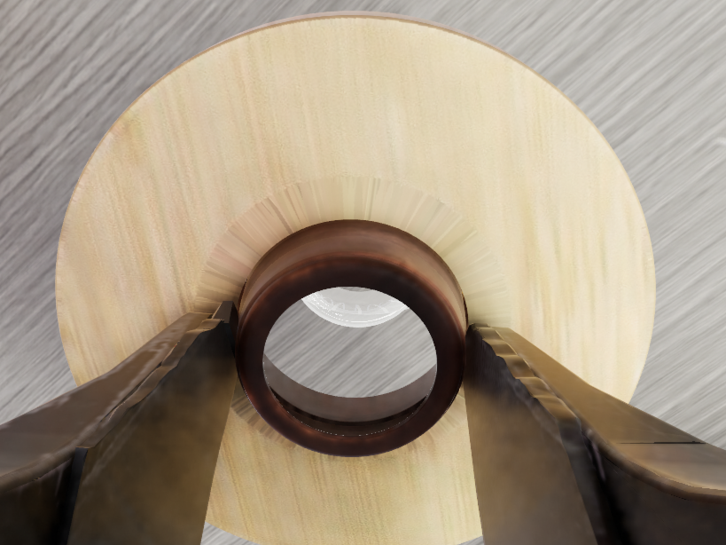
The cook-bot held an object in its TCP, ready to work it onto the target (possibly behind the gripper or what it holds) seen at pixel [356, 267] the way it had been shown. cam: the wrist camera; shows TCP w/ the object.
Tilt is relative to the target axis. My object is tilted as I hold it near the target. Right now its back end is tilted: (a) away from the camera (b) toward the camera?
a

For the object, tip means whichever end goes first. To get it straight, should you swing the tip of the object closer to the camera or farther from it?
farther
